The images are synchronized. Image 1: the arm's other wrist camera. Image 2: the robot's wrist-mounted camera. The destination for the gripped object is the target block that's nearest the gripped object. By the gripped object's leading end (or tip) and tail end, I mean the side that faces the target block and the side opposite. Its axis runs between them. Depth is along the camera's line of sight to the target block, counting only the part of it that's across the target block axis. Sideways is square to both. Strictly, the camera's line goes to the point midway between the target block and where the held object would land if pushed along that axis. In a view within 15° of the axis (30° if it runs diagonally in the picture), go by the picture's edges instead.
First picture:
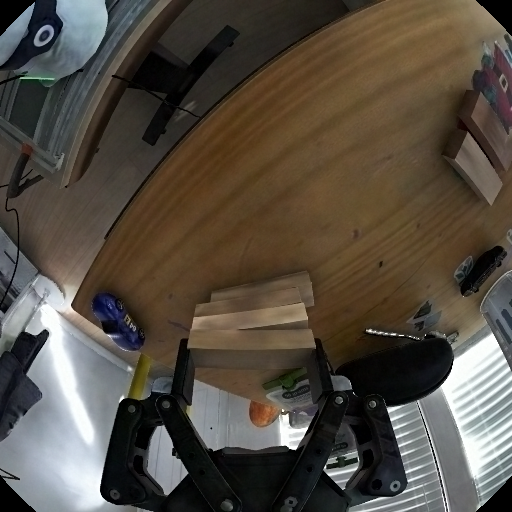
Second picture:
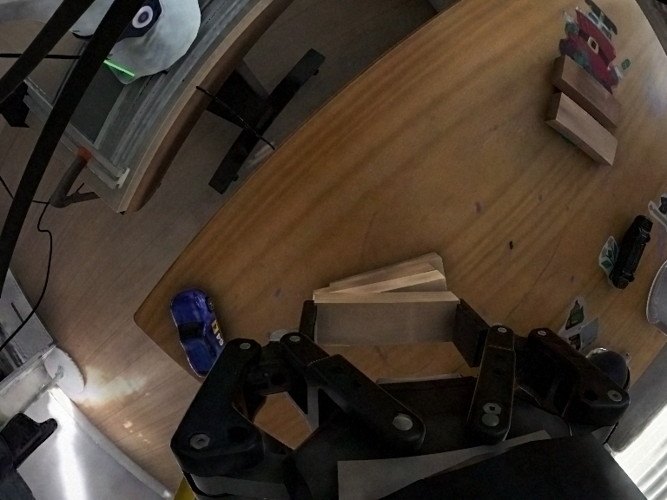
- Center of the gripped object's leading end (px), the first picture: [251, 341]
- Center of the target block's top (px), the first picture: [250, 339]
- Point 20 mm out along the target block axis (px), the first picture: [251, 366]
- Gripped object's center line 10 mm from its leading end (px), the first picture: [251, 354]
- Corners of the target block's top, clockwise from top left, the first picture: [189, 333], [308, 318], [308, 341], [202, 353]
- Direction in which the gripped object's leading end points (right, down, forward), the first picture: [-0.04, -0.55, 0.83]
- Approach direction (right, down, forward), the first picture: [-0.04, -0.57, 0.82]
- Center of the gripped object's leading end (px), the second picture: [384, 313]
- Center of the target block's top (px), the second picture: [383, 311]
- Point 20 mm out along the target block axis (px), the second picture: [389, 329]
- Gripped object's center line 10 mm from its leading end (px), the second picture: [387, 320]
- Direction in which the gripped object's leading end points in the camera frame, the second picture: [-0.01, -0.22, 0.98]
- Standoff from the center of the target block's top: 1.9 mm
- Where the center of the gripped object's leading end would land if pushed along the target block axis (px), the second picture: [383, 311]
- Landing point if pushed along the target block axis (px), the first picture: [250, 339]
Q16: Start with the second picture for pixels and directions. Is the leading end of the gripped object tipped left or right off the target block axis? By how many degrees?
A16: Left, 0.6°
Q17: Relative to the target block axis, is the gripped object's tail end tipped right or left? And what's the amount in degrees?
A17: Right, 0.6°
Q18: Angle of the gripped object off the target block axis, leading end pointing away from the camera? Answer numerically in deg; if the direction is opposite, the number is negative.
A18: 1.6
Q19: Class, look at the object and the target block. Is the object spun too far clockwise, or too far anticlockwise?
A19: clockwise
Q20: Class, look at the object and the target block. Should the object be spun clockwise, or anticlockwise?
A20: anticlockwise
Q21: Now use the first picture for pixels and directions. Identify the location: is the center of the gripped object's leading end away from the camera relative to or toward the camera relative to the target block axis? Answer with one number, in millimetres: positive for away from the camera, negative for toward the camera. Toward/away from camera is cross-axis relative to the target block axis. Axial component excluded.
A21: -0.2
